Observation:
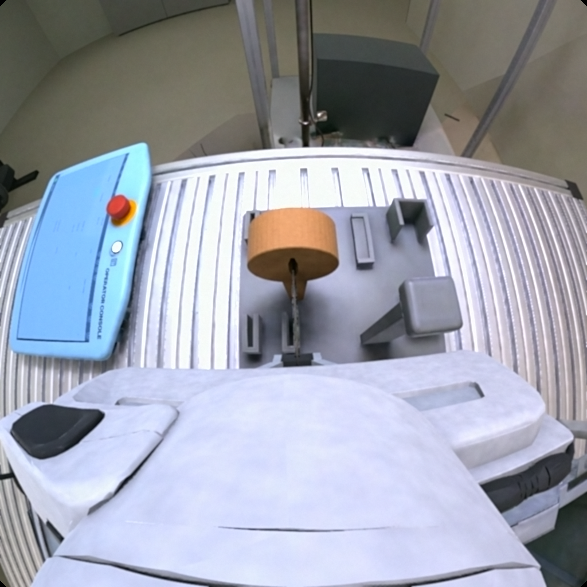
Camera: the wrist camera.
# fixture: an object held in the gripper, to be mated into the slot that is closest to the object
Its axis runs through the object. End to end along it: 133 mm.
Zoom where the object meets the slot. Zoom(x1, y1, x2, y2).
zoom(210, 170, 380, 340)
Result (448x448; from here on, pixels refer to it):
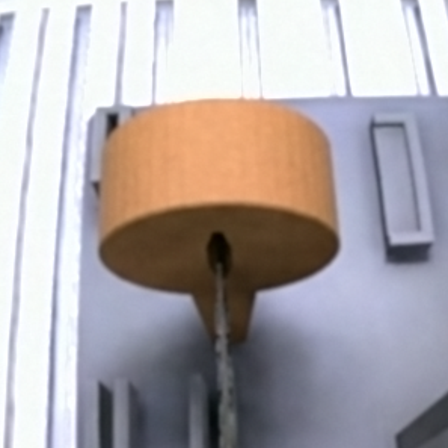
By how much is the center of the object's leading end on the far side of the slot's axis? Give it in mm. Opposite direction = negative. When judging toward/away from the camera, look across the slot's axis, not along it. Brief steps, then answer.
Leading end at (221, 282), slot at (219, 257)
Gap along the axis ≈ 1.7 mm
Pushed straight in, it lands at (221, 276)
Its miss has a component of 19.9 px farther from the camera
Scale that way ≈ 1.33 px/mm
Offset = 19.9 / 1.33 = 15.0 mm
Answer: 15.0
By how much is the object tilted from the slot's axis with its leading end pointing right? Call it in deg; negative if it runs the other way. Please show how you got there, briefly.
Leading end at (221, 282)
30 mm back along its center line: (227, 387)
If it were straight, that would be at (224, 387)
The difference has a component of 2.3 px right
At about 3.71 px/mm, that's 2.3 / 3.71 = 0.6 mm
Its tail end leans asin(0.6 / 30) = 1° that way, so its leading end points left
Answer: -1
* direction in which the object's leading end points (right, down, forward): [-0.05, -0.96, 0.29]
